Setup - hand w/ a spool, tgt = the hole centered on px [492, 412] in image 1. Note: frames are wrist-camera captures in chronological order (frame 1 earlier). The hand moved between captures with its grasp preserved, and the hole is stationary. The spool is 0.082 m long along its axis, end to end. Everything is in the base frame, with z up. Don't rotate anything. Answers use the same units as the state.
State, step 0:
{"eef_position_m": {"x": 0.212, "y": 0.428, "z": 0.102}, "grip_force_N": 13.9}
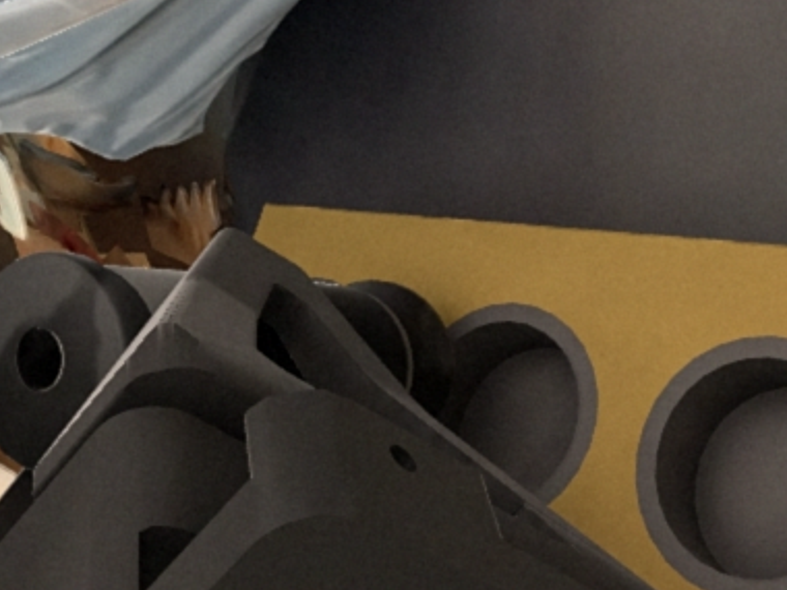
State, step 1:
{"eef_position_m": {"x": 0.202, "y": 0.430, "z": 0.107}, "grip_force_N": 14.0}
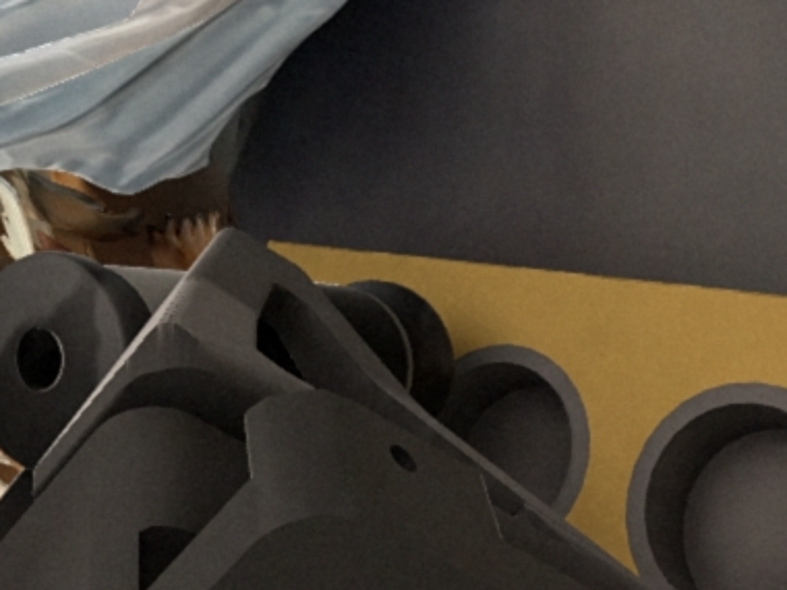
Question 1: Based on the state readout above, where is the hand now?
{"x": 0.202, "y": 0.430, "z": 0.107}
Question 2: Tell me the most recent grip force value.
14.0 N
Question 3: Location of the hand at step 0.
{"x": 0.212, "y": 0.428, "z": 0.102}
